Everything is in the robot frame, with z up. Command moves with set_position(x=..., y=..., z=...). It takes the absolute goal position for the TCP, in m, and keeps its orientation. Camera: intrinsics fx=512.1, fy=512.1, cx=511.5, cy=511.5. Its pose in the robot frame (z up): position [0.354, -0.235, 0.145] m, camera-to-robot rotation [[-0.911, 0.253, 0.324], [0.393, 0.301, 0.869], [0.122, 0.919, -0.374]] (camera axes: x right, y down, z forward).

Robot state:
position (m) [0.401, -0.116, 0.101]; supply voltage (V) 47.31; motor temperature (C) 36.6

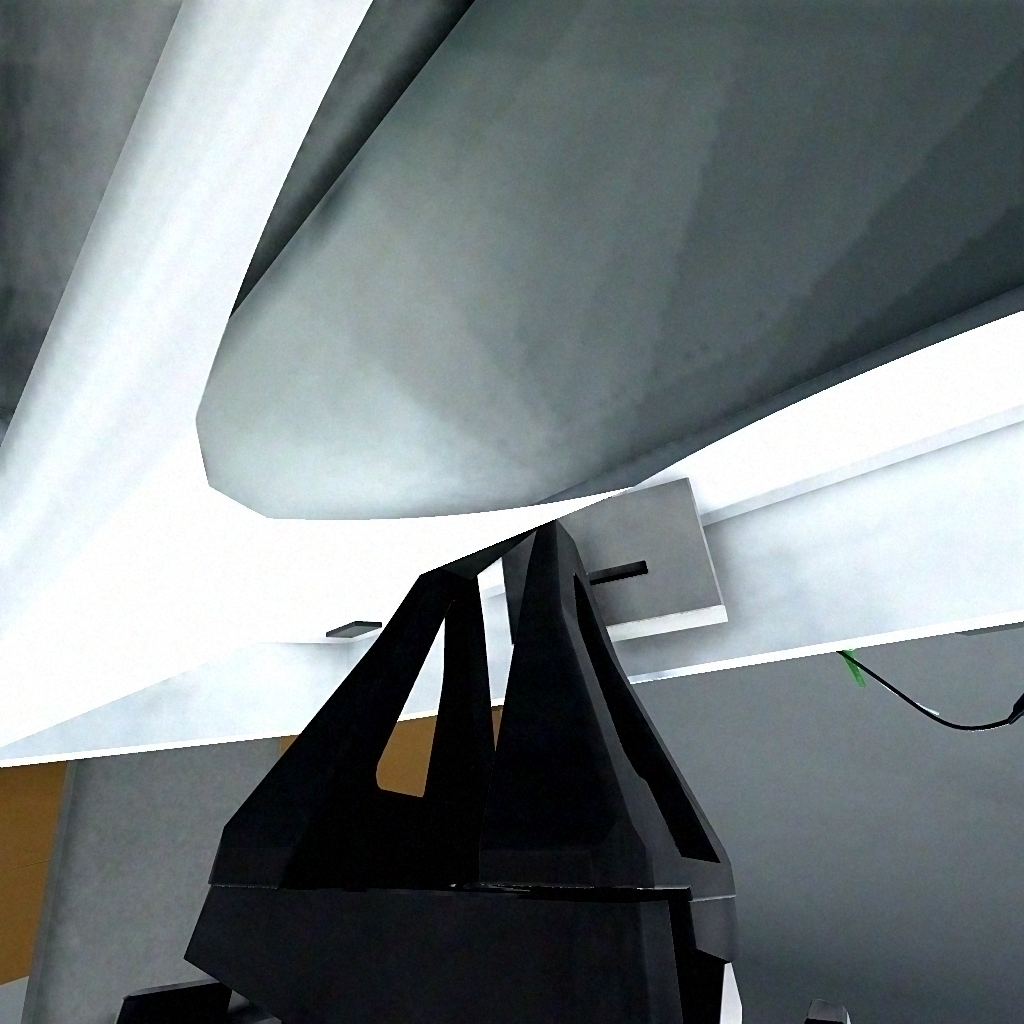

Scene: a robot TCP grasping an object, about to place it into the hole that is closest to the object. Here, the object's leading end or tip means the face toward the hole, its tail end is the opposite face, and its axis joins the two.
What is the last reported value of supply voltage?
47.31 V
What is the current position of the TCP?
[0.401, -0.116, 0.101]
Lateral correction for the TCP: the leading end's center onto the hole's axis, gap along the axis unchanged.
set_position(x=0.383, y=-0.116, z=0.112)
